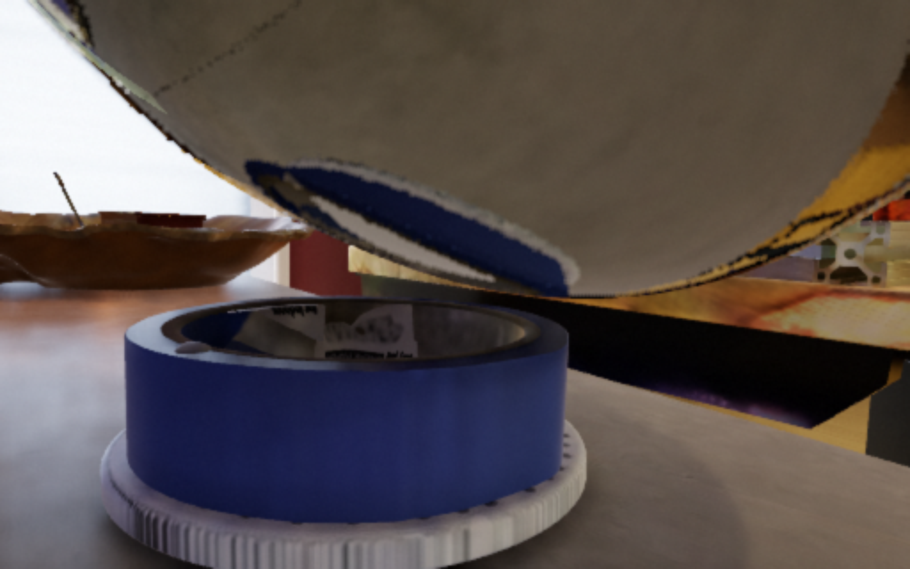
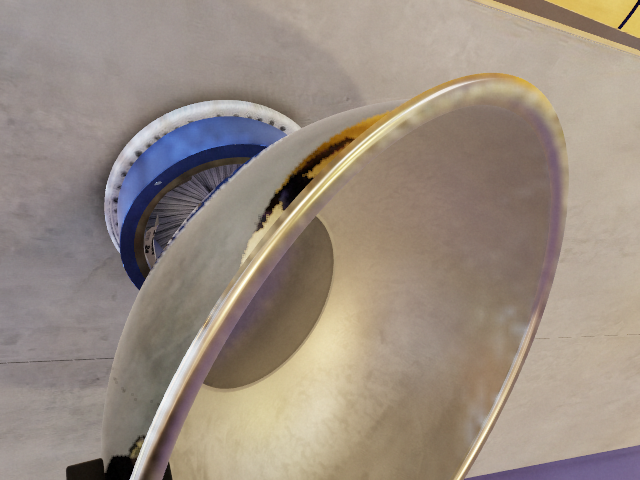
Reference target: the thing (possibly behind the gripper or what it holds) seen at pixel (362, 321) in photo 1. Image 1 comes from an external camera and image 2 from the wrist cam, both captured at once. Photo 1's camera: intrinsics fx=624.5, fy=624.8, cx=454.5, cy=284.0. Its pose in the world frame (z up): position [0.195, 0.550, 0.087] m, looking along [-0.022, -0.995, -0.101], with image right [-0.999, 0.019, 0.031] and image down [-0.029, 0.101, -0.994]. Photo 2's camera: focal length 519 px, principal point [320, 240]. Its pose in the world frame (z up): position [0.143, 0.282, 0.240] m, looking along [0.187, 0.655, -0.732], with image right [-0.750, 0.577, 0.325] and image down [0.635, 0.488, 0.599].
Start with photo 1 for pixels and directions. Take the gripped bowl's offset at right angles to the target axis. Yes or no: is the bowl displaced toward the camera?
Yes
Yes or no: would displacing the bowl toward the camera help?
No
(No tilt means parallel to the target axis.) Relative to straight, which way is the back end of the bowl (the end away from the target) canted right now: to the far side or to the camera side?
Camera side
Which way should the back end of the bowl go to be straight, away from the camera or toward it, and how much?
Away from the camera, 14.8 degrees.
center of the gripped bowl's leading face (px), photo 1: [351, 186]
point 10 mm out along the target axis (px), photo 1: [362, 277]
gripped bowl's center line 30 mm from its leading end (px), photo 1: [414, 49]
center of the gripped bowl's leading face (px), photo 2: [264, 299]
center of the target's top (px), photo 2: [237, 241]
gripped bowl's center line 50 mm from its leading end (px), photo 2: [357, 360]
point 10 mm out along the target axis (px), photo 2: [242, 256]
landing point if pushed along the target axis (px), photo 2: [247, 253]
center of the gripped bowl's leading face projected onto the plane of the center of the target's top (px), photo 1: [349, 327]
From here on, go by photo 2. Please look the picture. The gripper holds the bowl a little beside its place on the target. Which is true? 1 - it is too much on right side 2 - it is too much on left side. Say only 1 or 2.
1
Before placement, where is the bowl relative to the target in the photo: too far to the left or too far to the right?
It's too far to the right.
